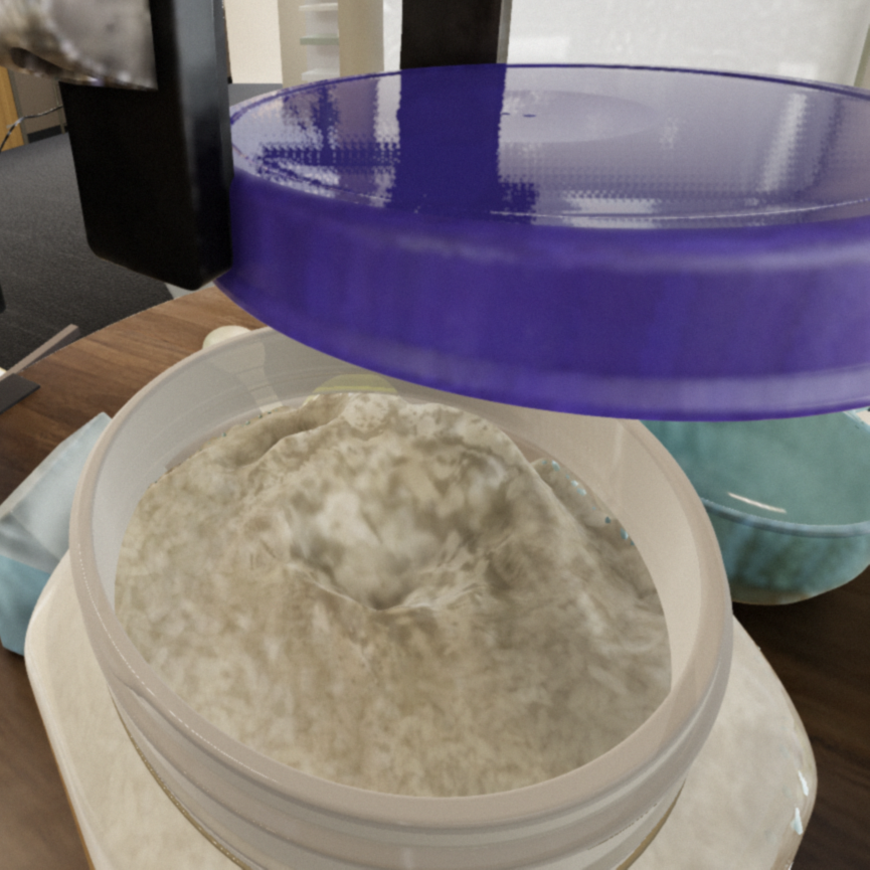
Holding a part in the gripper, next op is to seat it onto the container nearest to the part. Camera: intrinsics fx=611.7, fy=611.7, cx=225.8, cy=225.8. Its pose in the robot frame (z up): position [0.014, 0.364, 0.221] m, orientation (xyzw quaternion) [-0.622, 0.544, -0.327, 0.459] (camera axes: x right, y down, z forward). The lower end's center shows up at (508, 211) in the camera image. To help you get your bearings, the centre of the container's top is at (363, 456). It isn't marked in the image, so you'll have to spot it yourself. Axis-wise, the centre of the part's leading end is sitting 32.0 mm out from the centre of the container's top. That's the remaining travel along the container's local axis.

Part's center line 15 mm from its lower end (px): (517, 112)
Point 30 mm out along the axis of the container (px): (361, 277)
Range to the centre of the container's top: 10.0 cm
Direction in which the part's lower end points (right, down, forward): [0.08, 0.92, 0.37]
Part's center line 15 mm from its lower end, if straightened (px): (516, 112)
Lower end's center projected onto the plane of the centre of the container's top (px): (493, 387)

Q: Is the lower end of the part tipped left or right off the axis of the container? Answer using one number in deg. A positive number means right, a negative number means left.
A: -0.7

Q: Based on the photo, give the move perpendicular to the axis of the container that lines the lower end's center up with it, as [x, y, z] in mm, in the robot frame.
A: [-18.2, 21.7, 0.0]

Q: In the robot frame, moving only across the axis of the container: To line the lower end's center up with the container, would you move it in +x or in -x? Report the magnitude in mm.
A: -x, 18.2 mm

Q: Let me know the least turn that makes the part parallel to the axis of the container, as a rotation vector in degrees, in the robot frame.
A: [-1, 0, 0]

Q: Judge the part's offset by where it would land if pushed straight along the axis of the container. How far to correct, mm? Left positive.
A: 19.2 mm

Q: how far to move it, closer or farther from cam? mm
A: closer, 20.9 mm

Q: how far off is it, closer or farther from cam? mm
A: farther, 20.9 mm

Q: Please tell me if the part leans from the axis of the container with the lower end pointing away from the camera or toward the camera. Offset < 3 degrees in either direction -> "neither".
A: neither
